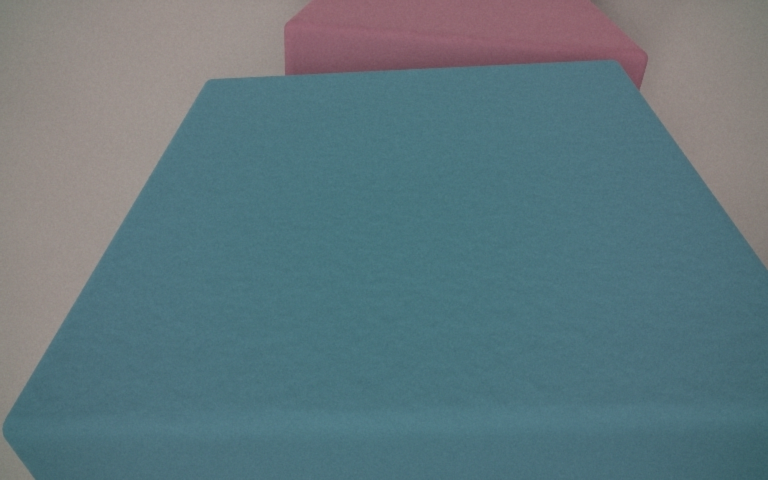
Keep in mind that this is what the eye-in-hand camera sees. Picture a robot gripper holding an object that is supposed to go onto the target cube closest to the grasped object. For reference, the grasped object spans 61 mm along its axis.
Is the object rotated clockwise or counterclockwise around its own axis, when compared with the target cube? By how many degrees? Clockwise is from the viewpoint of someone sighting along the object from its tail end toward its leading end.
6 degrees counterclockwise
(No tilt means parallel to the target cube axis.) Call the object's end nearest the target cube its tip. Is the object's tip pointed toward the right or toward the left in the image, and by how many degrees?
Toward the left, 4°
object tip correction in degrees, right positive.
4
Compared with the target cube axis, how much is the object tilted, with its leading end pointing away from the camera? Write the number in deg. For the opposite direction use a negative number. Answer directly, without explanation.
-7
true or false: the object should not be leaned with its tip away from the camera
false
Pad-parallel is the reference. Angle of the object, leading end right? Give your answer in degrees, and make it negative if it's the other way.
0
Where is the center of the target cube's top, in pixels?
(443, 201)
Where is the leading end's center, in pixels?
(414, 231)
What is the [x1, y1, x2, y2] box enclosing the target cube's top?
[280, 20, 654, 343]
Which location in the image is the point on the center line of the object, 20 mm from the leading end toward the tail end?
(416, 312)
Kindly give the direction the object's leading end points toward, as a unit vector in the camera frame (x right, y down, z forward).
[0.02, -0.62, 0.79]
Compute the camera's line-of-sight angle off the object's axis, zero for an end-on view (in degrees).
37
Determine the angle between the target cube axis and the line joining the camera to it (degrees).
27
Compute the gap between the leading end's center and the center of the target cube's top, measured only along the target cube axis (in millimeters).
11
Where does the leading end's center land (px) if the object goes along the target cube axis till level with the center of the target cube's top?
(417, 201)
